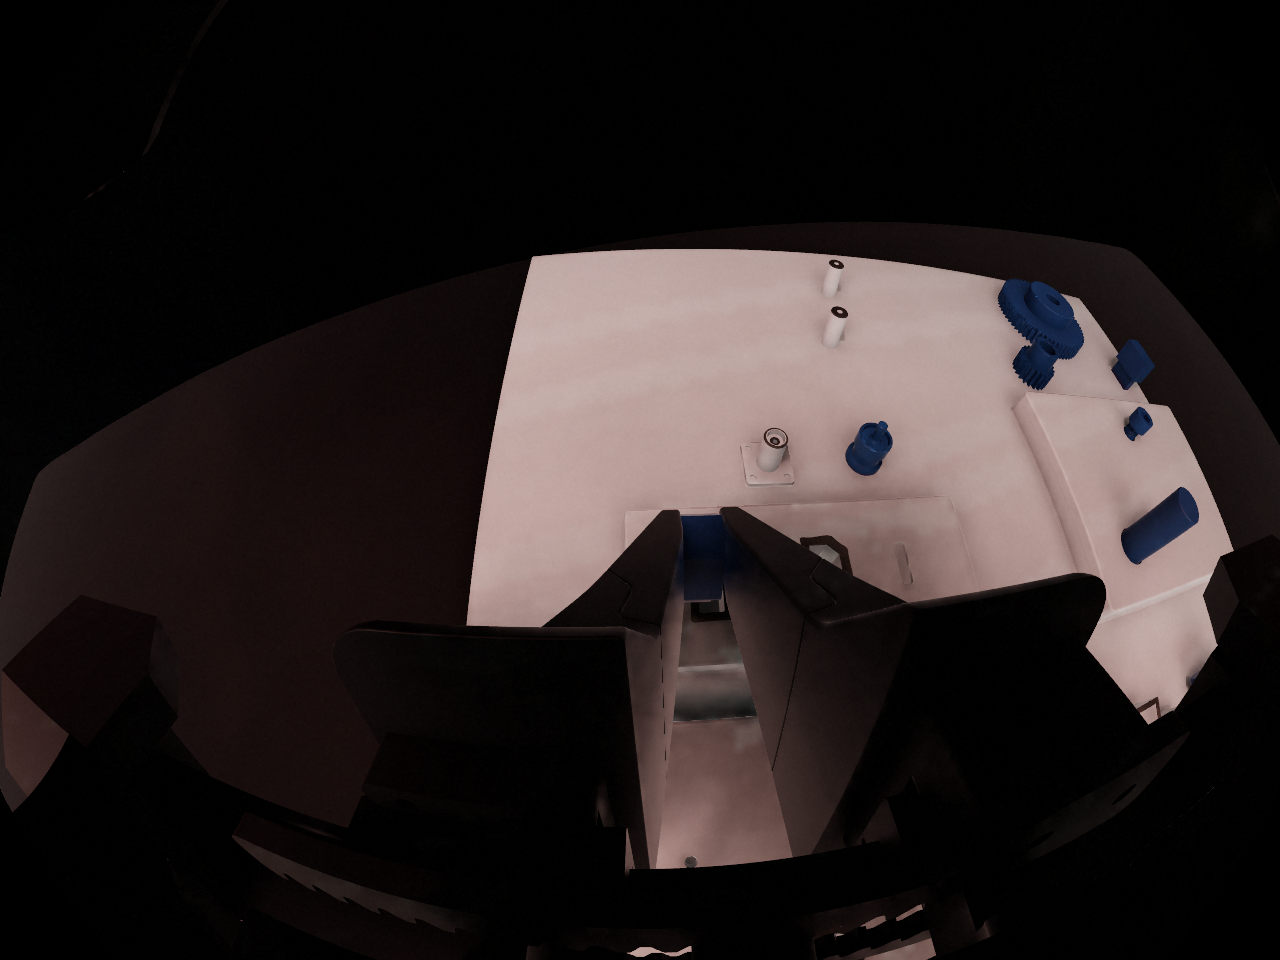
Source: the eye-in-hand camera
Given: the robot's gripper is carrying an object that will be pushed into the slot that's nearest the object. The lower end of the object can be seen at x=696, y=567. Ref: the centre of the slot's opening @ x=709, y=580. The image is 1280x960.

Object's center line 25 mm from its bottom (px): x=702, y=538
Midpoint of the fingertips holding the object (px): x=694, y=530
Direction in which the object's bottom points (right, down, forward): [0.05, 0.42, 0.91]
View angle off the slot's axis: 20.4 degrees
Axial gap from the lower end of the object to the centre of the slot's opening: 16.9 mm
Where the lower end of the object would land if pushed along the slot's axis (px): x=691, y=588
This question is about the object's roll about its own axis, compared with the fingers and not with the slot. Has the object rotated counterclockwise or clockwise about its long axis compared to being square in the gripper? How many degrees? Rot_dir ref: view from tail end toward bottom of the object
Clockwise, 1.1 degrees
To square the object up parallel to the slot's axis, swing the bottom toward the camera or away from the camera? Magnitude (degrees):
Toward, 6.7 degrees
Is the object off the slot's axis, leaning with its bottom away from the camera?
Yes
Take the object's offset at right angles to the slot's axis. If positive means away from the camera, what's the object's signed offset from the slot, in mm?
-3.7 mm
